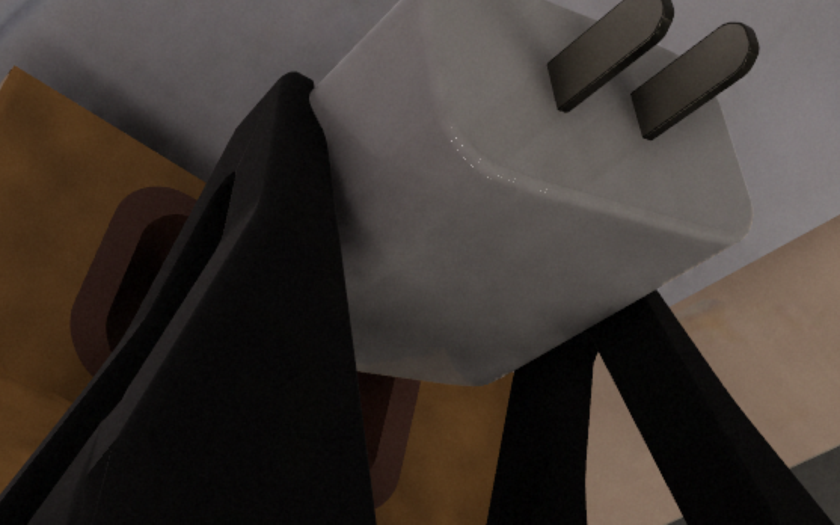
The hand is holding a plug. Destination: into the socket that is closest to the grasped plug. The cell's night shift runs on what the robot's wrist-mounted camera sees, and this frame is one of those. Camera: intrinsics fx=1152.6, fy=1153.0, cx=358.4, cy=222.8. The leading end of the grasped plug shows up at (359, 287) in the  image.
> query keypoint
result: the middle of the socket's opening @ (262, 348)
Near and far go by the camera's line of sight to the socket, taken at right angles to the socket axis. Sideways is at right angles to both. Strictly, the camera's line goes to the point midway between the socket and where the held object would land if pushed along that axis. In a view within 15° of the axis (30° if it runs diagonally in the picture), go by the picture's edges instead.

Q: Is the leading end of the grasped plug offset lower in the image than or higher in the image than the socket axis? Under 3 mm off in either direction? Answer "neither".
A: neither

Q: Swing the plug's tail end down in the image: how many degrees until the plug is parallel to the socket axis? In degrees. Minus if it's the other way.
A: 5

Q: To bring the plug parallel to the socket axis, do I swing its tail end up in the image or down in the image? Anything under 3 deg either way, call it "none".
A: down

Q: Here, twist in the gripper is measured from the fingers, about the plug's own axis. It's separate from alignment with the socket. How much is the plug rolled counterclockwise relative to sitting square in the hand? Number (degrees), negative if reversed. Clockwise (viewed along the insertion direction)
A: 13

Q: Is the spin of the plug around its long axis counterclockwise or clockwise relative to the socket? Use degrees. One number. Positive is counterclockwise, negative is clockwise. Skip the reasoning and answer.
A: 20

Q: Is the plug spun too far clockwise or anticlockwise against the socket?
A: anticlockwise
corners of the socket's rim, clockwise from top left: (158, 194), (403, 341), (365, 502), (89, 357)
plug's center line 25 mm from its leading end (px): (469, 204)
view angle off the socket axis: 36 deg
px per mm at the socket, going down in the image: 6.4
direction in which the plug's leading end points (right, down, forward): [-0.55, 0.46, 0.70]
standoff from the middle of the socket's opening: 27 mm
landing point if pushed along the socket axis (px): (261, 345)
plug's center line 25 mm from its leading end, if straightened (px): (475, 219)
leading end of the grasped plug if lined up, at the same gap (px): (360, 291)
